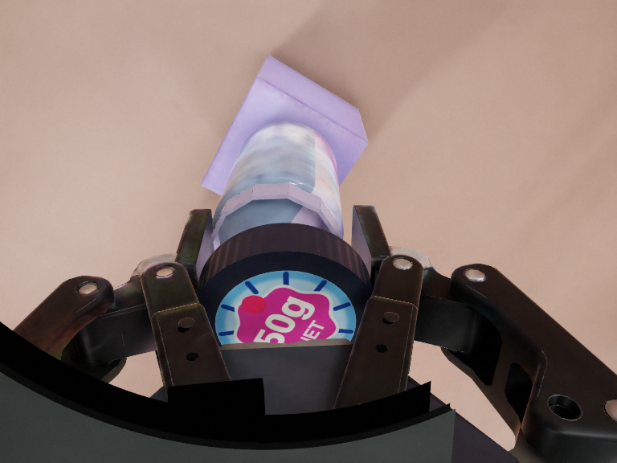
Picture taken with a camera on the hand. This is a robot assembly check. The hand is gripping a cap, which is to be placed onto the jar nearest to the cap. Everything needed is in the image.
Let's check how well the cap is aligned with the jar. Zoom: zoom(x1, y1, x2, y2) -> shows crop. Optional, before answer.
zoom(120, 110, 420, 410)
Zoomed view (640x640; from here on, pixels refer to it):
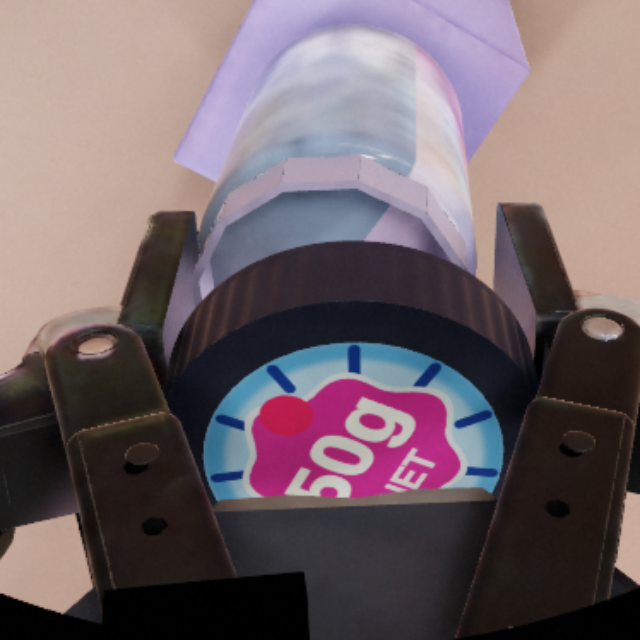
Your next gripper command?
Tilt the cap's back end 4 degrees left and 4 degrees closer to the camera, pivoting on its leading end. Shift the cap 4.5 mm left and 0.7 mm farther from the camera. Then guide it straight on.
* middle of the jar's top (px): (332, 306)
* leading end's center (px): (352, 393)
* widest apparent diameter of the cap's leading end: 366 px
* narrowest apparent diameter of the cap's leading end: 281 px
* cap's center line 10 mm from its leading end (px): (353, 442)
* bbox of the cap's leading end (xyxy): [168, 238, 534, 520]
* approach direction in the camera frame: [0.01, -0.49, 0.87]
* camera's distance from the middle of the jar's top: 16.8 cm
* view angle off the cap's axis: 41 degrees
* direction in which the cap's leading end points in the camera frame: [-0.04, -0.55, 0.83]
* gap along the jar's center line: 23.7 mm
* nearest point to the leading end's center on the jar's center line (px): (320, 393)
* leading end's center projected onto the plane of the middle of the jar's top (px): (360, 305)
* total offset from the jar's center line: 4.6 mm
